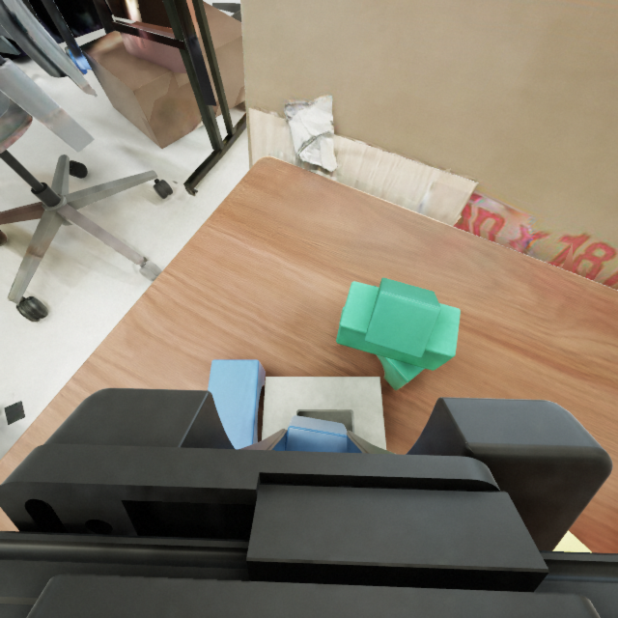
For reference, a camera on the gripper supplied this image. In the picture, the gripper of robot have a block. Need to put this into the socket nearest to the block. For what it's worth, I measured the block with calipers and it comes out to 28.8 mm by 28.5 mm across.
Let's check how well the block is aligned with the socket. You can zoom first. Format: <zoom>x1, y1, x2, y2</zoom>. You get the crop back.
<zoom>210, 360, 380, 530</zoom>
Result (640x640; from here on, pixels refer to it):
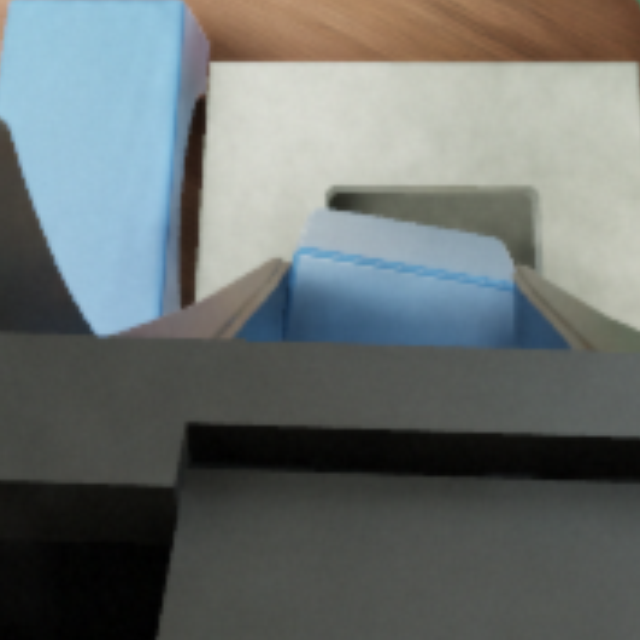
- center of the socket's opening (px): [434, 301]
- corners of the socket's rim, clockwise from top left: [325, 185], [539, 186], [551, 426], [320, 425]
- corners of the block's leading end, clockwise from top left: [310, 204], [506, 237], [477, 447], [276, 411]
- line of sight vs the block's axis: 14°
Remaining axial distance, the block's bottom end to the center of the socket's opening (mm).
Hard to tell when looking along the axis: probably 0 to 8 mm. A look from the side would help.
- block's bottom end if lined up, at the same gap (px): [435, 299]
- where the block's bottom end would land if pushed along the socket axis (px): [392, 324]
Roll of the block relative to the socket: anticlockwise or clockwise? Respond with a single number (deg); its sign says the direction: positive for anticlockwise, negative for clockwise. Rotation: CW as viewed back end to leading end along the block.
-9
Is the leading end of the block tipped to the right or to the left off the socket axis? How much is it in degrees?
0°
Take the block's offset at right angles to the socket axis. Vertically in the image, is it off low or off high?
Low
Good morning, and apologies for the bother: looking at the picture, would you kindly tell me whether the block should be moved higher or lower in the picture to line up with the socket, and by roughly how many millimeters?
Higher, by 3.2 mm
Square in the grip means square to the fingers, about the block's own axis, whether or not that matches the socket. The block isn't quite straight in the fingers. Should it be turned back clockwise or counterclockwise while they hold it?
It should be turned back counterclockwise, 8 degrees.
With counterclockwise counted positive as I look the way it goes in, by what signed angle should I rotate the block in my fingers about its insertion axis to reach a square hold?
8°
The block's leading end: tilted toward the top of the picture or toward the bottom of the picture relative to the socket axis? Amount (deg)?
15° up
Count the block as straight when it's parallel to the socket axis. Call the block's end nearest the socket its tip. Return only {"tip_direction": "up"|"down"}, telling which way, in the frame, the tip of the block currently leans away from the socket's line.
{"tip_direction": "up"}
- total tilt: 15°
